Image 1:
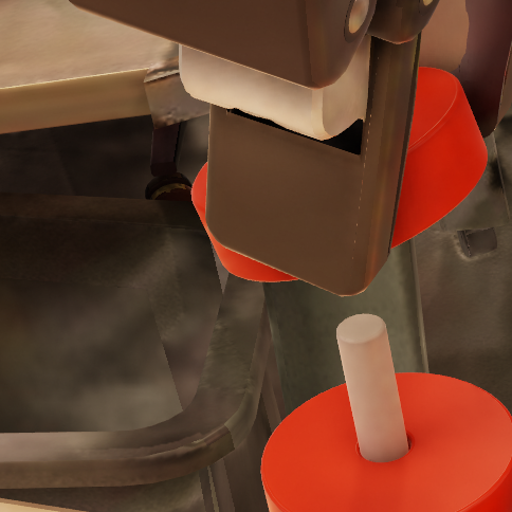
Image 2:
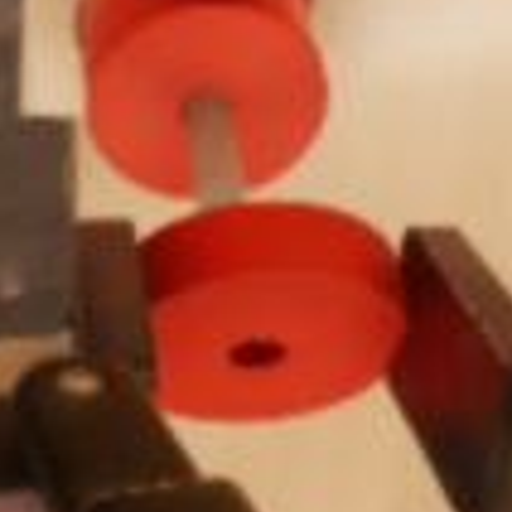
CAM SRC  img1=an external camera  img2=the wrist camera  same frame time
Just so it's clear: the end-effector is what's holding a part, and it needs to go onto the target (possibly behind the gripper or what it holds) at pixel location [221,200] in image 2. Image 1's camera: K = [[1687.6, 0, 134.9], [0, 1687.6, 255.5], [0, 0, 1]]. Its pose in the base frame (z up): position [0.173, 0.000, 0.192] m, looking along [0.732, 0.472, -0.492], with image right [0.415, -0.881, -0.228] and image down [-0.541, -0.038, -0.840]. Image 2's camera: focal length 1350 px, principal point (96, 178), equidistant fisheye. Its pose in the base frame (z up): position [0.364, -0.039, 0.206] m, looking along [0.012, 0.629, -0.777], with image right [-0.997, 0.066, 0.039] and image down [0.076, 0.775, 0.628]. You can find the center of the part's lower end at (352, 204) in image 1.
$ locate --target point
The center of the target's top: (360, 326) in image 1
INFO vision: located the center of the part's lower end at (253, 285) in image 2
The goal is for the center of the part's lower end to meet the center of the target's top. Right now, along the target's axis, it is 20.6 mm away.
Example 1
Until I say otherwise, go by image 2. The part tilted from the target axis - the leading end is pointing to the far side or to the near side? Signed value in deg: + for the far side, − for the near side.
-13.4
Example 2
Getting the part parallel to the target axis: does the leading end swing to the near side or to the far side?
Far side
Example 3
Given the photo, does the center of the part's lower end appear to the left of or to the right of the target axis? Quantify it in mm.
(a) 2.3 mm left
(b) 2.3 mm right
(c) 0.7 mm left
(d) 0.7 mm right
b
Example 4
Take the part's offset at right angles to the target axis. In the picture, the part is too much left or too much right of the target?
Too much right
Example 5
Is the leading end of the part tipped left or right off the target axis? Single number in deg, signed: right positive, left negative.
+3.1
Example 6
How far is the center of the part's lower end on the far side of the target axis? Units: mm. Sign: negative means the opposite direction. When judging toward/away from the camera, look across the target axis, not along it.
-2.8
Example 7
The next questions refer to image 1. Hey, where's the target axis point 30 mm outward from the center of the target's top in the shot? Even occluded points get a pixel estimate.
(322, 134)
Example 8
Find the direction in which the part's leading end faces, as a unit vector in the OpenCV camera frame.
[0.42, 0.84, 0.35]
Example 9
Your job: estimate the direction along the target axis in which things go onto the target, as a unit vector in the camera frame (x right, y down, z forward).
[0.23, 0.84, 0.49]
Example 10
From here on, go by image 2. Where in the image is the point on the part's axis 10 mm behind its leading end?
(261, 354)
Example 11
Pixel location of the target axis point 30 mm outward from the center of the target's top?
(247, 357)
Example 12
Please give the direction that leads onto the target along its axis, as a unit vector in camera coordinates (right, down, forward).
[-0.04, -0.63, 0.78]
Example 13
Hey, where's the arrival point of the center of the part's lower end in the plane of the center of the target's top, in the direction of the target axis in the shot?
(234, 182)
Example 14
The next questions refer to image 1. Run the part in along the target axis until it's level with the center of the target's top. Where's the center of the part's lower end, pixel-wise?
(377, 335)
